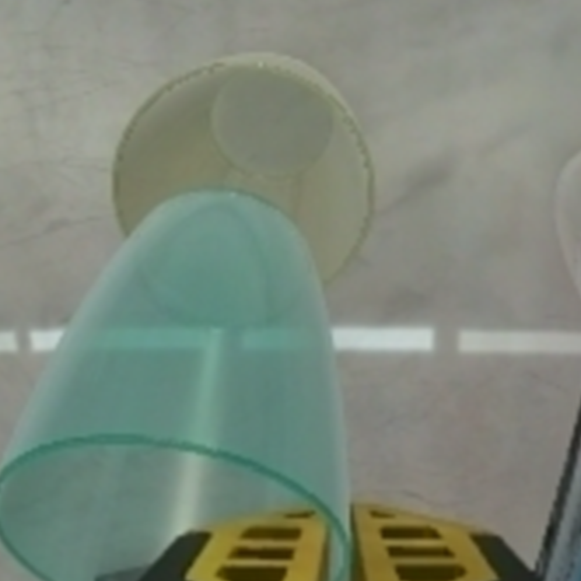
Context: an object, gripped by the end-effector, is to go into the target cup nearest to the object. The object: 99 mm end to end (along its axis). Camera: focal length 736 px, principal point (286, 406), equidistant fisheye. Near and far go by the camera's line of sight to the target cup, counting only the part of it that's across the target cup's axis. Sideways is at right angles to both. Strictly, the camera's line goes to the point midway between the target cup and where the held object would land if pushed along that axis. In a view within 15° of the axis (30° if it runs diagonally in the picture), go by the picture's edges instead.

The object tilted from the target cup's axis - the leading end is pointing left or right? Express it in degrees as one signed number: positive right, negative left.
-5
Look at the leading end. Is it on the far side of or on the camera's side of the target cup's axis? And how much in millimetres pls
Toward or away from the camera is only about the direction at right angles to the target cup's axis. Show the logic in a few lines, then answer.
Leading end at (222, 259), target cup at (240, 194)
Gap along the axis ≈ 8.8 mm
Pushed straight in, it lands at (226, 248)
Its miss has a component of 55.4 px away from the camera
Scale that way ≈ 3.09 px/mm
Offset = 55.4 / 3.09 = 17.9 mm
Final answer: 17.9 mm to the far side
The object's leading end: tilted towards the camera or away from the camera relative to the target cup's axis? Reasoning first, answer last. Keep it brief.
If it were straight, the object would be seen about 24° from end-on
It's seen about 39° from end-on
Its rear end leans 39 - 24 = 15° away from the camera, so its leading end points towards the camera
Final answer: towards
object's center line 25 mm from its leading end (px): (211, 315)
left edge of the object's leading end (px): (138, 233)
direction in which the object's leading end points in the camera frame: [0.06, -0.76, 0.65]
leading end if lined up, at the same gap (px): (236, 203)
